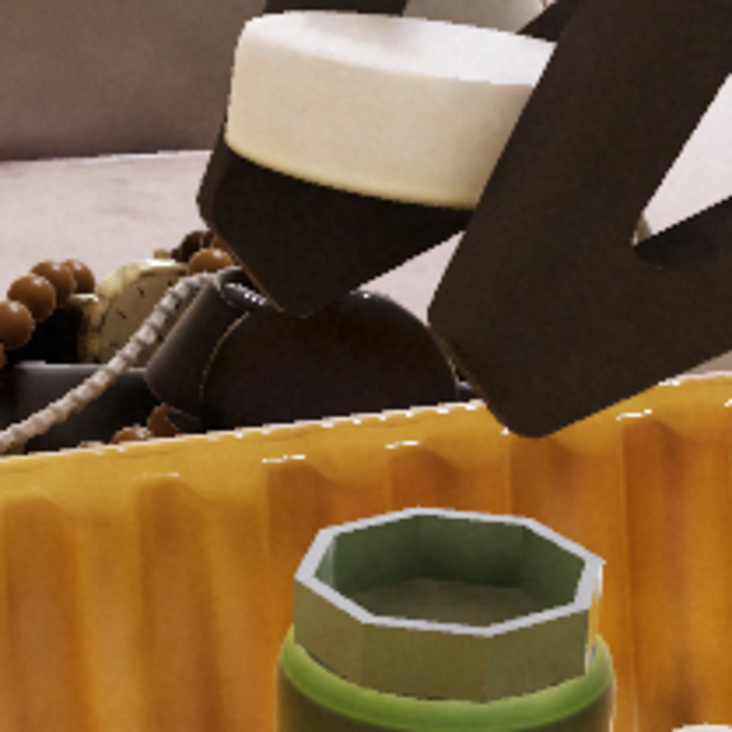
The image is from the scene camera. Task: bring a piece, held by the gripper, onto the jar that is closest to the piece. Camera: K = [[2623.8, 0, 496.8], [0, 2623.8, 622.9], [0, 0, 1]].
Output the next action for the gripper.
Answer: Swing the piece's top 5.4° left and 4.4° toward the camera, pivoting on its lower end. Move the piece 0.003 m right. Then guide it straight on.
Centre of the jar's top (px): (451, 566)
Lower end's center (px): (427, 168)
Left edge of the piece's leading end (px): (224, 142)
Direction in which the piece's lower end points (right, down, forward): [-0.13, 0.93, 0.36]
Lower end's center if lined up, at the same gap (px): (465, 170)
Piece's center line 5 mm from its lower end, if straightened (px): (429, 106)
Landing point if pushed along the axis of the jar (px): (416, 564)
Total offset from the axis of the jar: 0.003 m
